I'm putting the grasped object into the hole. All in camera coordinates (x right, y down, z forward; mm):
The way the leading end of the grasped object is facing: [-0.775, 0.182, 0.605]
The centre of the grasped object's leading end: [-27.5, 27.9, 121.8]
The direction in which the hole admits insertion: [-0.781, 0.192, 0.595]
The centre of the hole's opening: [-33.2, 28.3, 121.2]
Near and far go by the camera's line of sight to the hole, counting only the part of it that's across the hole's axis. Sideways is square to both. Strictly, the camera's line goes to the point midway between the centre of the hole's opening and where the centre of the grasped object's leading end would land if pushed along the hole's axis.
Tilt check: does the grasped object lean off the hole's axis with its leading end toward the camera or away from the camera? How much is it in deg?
0.6 degrees away
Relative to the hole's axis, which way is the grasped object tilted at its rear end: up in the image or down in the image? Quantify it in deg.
0.6 degrees down
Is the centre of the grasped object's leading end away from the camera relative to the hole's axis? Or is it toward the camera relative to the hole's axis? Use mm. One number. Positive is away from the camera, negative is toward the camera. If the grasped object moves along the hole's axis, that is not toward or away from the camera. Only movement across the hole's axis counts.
4.0
